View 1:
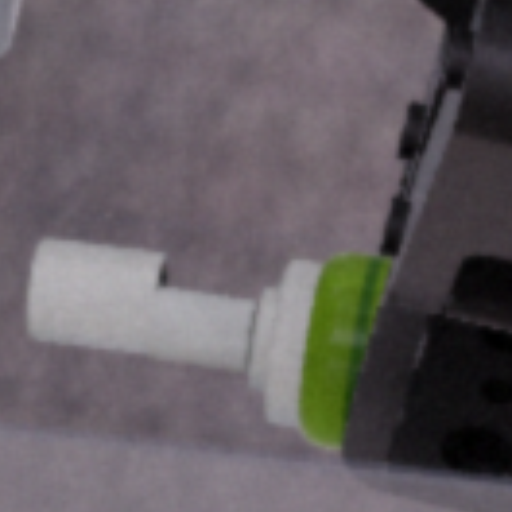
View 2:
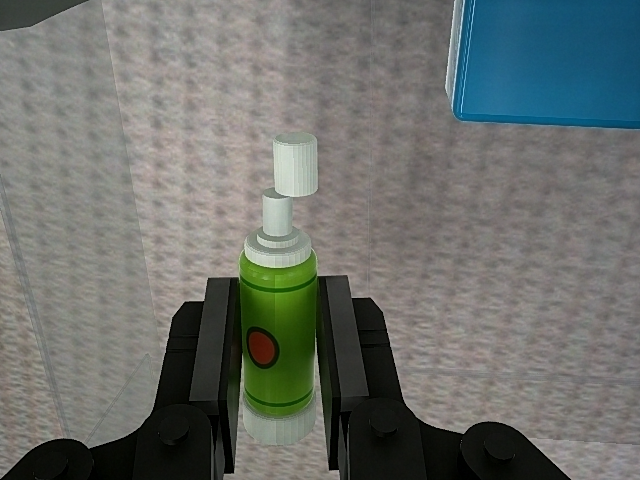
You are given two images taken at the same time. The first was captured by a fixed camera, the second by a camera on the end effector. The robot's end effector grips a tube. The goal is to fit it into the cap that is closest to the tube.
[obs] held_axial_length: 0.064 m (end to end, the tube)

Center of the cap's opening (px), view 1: (158,303)
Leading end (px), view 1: (154,321)
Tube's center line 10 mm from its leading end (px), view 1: (265,338)
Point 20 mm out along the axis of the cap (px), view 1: (380,331)
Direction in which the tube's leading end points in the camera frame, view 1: [-0.99, -0.15, 0.08]
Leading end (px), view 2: (277,192)
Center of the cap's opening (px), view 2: (296,188)
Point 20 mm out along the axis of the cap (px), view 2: (298,269)
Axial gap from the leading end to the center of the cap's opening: 0.2 mm
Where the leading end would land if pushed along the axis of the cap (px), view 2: (277,191)
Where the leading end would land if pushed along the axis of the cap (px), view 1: (152,321)
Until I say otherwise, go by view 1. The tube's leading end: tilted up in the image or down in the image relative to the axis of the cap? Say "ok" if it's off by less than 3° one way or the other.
ok
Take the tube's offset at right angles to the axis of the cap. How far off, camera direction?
4.0 mm too close to the camera.
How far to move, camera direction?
4.0 mm away from the camera.
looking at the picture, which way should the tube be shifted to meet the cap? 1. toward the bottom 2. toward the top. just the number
2
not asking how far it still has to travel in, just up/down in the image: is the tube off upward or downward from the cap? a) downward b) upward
a
